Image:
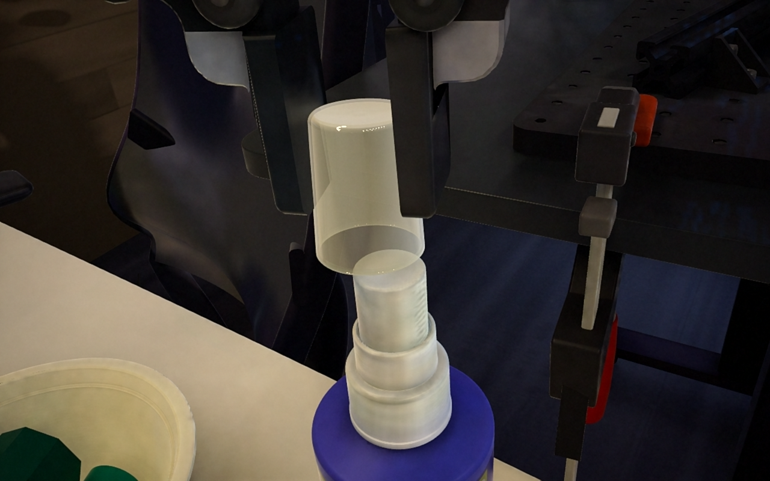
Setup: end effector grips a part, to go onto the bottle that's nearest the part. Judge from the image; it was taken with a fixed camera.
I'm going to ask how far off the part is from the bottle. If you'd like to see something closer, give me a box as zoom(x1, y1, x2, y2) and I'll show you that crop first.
zoom(240, 30, 550, 340)
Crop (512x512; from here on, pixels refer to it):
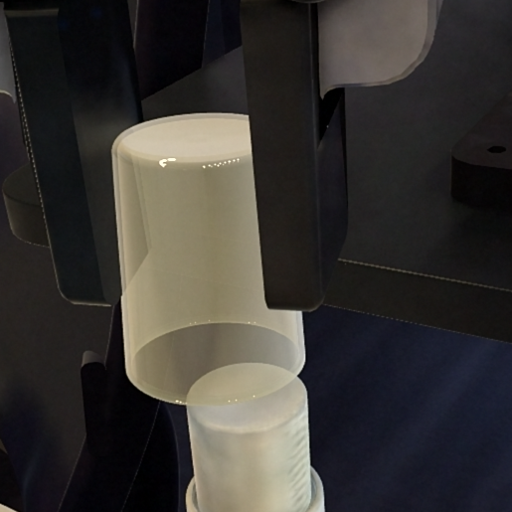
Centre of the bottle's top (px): (246, 393)
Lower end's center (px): (215, 360)
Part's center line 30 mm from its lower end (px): (199, 146)
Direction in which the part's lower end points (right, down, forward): [0.05, 0.88, 0.46]

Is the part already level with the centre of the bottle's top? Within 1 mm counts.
No
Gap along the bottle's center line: 0.0071 m
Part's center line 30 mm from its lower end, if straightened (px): (192, 153)
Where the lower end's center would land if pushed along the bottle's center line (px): (220, 402)

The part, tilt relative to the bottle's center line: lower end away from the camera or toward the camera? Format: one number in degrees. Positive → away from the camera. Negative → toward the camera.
-5

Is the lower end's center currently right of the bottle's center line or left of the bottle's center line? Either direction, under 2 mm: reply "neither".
Left

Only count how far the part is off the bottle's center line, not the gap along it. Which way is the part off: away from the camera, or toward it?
toward

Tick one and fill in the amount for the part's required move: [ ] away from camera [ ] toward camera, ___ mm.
Away from camera, 1.6 mm

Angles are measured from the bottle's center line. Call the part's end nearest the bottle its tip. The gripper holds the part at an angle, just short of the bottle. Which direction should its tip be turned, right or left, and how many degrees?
Right, 2 degrees
